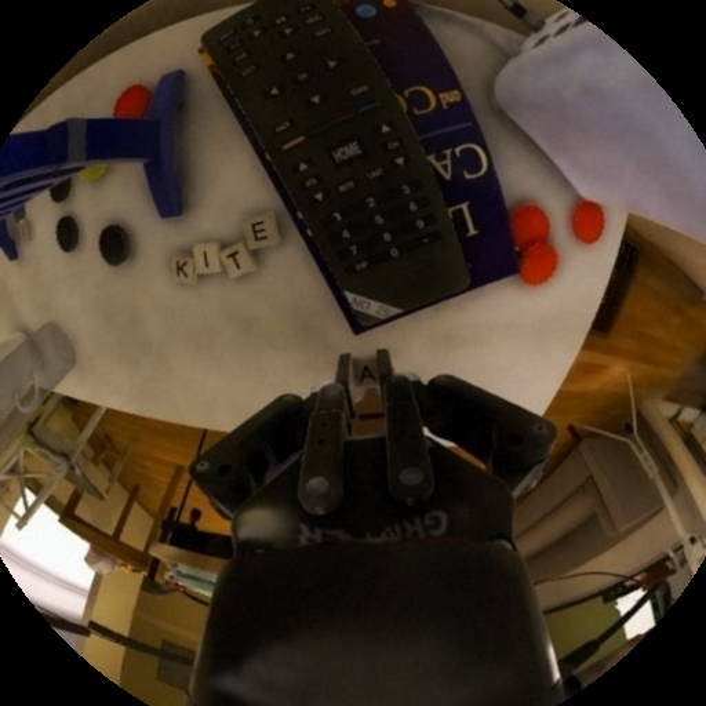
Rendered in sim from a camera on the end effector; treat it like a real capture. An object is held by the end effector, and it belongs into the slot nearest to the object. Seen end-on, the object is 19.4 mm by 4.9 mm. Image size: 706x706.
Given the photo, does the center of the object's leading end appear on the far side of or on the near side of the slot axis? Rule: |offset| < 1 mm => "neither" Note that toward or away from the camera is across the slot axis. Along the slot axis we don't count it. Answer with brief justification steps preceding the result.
Leading end at (368, 384), slot at (372, 416)
Gap along the axis ≈ 33.7 mm
Pushed straight in, it lands at (373, 420)
Its miss has a component of 4.6 px to the near side
Scale that way ≈ 1.05 px/mm
Offset = 4.6 / 1.05 = 4.4 mm
=> near side
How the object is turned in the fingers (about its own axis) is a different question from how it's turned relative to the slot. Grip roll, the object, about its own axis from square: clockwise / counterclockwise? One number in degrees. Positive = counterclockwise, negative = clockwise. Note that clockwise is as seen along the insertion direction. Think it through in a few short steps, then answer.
Across its leading end, its midline runs from (353, 386) to (384, 382)
Square in the fingers, that would run from (353, 386) to (384, 382)
So it's rolled about 0°
=> 0
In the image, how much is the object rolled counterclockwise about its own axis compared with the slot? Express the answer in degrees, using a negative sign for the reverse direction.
1
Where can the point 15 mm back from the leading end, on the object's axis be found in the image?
(365, 363)
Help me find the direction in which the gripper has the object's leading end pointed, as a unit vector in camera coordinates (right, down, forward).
[0.15, 0.88, 0.45]
